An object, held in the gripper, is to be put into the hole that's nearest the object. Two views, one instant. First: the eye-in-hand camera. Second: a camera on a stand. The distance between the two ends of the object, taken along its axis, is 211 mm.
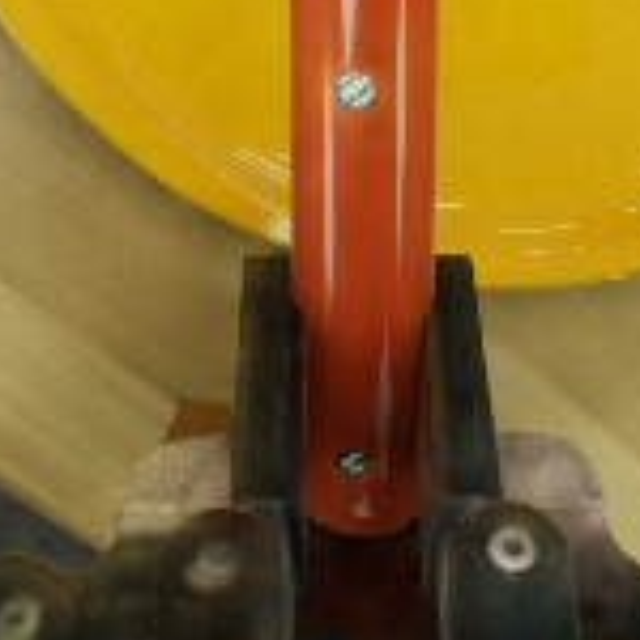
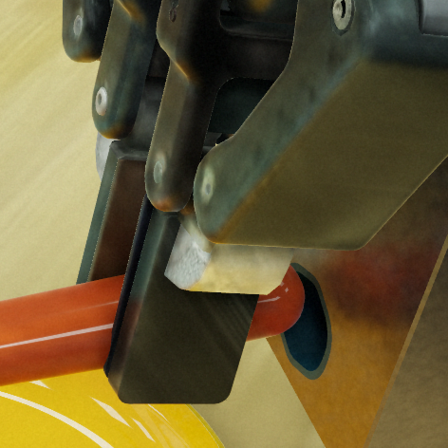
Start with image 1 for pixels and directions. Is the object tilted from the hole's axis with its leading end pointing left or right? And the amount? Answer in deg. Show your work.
Leading end at (361, 522)
50 mm back along its center line: (361, 208)
If it were straight, that would be at (356, 255)
The difference has a component of 6.0 px right
At about 9.11 px/mm, that's 6.0 / 9.11 = 0.7 mm
Its tail end leans asin(0.7 / 50) = 1° that way, so its leading end points left
Answer: 1° left

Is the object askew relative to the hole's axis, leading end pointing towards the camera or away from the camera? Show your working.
If it were straight, the object would be seen about 35° from end-on
It's seen about 45° from end-on
Its tail end leans 45 - 35 = 10° away from the camera, so its leading end points towards the camera
Answer: Towards

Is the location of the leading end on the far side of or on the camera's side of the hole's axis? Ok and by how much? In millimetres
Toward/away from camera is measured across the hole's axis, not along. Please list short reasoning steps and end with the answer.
Image 1: leading end at (361, 522), hole at (362, 488)
Image 2: leading end at (299, 285), hole at (302, 320)
Let g be the gap along the axis, d the offset away from image 1's camera, and s the offset to the right in image 1
s ≈ -0.2 mm
In image 1 it looks -4.7 mm out along the axis: 0.6 g + 0.8 d = -4.7
In image 2 it looks 0.3 mm out along the axis: 0.89 g + 0.24 d + 0.39 s = 0.3
Solving: g = 2.5 mm, d = -7.8 mm
Answer: 7.8 mm to the camera's side
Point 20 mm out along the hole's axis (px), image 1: (360, 398)
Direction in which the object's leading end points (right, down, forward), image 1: [-0.02, 0.78, 0.62]
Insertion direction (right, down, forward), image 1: [-0.01, 0.67, 0.75]
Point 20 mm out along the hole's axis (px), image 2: (204, 325)
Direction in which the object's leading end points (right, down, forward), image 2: [0.94, -0.17, 0.30]
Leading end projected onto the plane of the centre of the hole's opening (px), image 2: (311, 285)
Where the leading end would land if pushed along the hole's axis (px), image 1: (361, 532)
